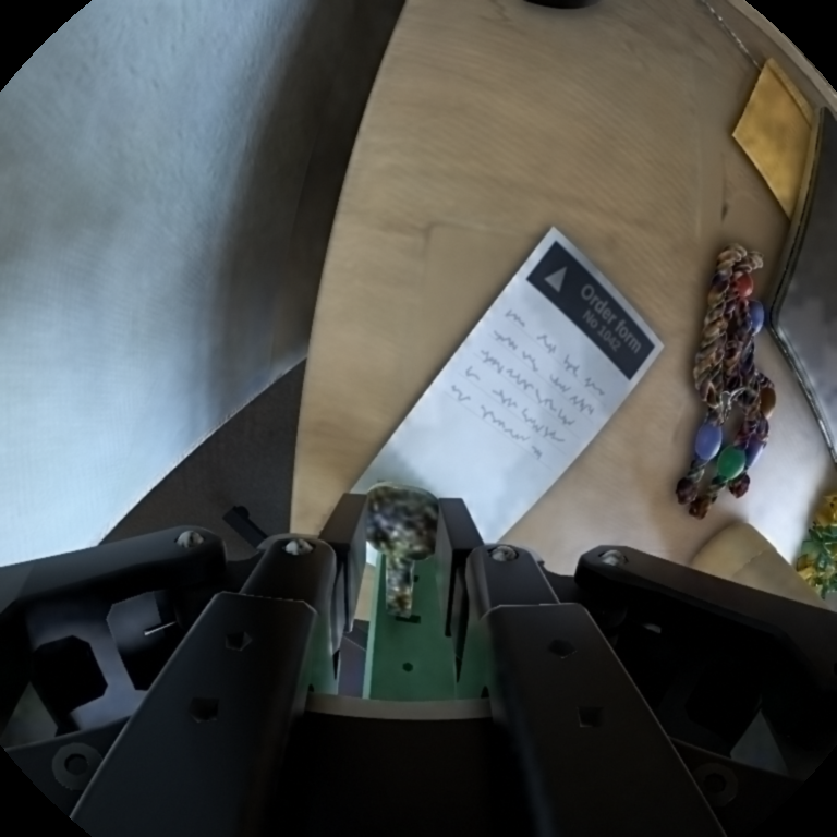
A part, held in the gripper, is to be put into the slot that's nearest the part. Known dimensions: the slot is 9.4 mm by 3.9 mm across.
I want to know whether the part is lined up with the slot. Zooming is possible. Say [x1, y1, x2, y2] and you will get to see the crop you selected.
[340, 540, 450, 650]
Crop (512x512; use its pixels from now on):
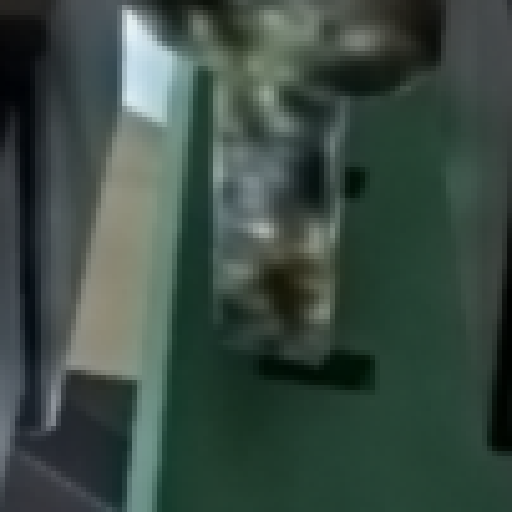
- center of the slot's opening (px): (316, 366)
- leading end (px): (273, 340)
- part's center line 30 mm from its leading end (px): (284, 57)
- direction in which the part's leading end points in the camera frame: [-0.06, 0.93, 0.35]
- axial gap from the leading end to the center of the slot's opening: 0.27 cm
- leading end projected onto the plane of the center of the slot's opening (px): (265, 360)
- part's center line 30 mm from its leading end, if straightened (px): (371, 68)
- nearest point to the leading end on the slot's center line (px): (324, 346)

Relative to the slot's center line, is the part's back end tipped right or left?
left

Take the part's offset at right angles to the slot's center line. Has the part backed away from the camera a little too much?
No

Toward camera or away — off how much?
1.2 mm toward the camera.

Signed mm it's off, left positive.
3.8 mm

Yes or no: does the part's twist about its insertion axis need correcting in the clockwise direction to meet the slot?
No

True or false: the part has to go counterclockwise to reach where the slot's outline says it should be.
True.
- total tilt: 11.0°
